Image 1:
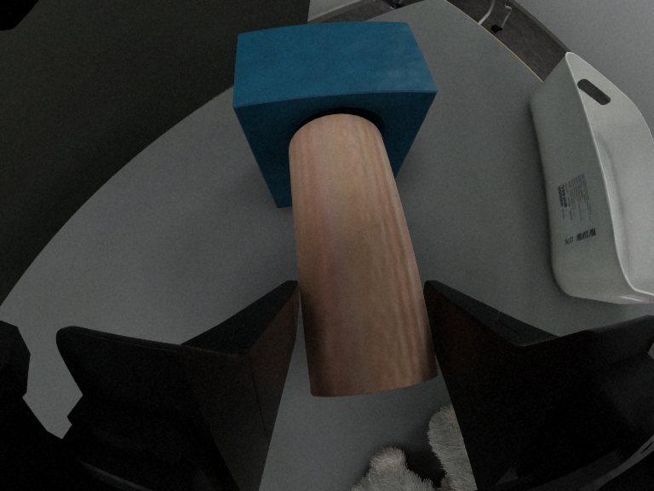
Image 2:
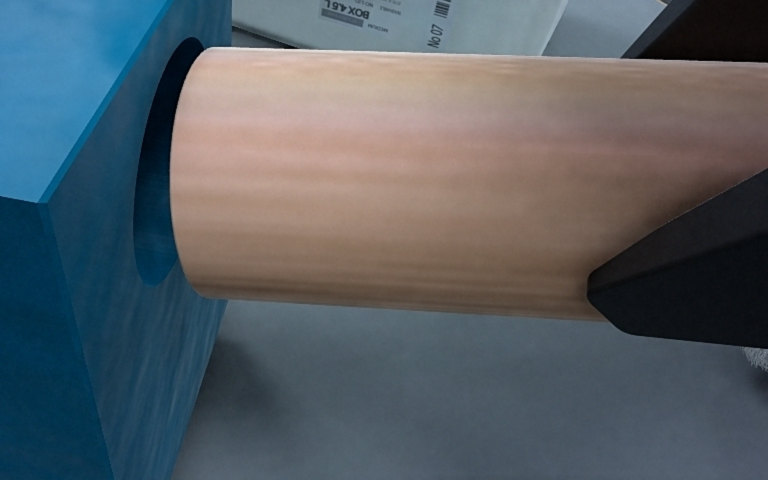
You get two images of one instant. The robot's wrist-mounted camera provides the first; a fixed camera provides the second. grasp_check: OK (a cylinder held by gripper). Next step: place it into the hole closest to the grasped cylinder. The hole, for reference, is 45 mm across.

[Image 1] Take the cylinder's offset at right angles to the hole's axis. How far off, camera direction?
2.4 mm too close to the camera.
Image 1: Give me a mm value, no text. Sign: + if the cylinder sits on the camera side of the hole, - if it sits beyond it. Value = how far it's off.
2.4
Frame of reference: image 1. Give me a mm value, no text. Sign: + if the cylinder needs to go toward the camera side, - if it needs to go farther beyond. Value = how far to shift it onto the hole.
-2.4
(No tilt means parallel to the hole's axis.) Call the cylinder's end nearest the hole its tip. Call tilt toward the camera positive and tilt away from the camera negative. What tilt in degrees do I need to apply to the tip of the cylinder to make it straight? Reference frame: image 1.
+10.8°
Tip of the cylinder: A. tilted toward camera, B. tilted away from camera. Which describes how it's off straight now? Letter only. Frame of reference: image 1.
B
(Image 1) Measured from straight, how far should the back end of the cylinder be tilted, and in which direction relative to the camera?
10.8°, away from the camera
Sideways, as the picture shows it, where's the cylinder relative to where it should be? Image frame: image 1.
Too far left
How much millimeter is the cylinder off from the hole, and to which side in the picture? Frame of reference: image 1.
2.7 mm to the left
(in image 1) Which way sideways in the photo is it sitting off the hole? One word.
left
